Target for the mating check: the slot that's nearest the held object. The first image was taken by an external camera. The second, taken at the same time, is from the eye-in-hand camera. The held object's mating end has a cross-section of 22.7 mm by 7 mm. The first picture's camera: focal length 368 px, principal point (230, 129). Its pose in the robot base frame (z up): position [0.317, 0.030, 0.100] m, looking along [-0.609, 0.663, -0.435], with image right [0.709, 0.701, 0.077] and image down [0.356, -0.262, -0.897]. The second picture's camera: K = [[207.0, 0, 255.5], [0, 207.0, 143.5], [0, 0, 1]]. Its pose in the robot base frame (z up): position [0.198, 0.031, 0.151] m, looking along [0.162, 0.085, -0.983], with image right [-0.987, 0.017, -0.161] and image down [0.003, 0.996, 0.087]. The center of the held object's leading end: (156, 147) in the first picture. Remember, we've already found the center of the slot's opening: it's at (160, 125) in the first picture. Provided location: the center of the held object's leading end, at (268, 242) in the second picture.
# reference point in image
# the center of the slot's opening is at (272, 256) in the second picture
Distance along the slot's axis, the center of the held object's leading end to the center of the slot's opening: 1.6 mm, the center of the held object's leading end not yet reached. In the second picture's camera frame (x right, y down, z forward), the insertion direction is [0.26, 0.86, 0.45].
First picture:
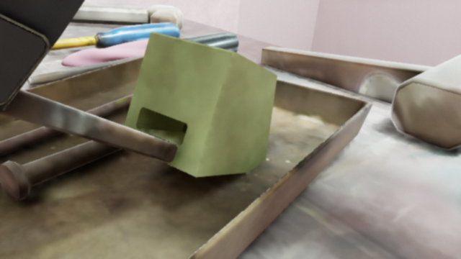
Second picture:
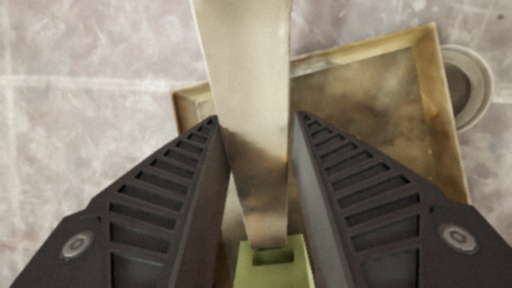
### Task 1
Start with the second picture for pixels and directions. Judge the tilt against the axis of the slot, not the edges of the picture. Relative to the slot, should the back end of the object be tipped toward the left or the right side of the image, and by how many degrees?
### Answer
Toward the left side, 7 degrees
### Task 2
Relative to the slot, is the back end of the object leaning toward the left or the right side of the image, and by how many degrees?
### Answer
Toward the right side, 7 degrees
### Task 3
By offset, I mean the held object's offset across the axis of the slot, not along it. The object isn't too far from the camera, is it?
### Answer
Yes, it is.
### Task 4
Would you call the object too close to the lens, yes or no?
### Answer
No
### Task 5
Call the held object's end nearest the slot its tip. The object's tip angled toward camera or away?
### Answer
away
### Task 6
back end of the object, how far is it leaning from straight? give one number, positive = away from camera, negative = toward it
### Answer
-12°
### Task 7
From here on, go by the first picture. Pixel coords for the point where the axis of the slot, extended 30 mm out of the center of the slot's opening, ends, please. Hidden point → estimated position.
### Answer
(101, 118)
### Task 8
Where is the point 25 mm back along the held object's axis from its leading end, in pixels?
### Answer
(103, 129)
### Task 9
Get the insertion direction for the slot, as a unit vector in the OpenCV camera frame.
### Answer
[0.46, 0.07, 0.88]
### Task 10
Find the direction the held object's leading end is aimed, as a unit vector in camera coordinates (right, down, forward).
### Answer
[0.56, 0.27, 0.78]
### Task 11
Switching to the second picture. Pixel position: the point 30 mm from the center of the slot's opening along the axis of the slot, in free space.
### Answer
(259, 221)
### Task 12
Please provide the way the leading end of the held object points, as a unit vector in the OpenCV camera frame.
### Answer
[0.09, 0.79, 0.61]
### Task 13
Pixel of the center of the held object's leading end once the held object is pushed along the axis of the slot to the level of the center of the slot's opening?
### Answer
(268, 244)
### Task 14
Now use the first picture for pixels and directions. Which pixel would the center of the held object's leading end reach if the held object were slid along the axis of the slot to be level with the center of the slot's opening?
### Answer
(159, 147)
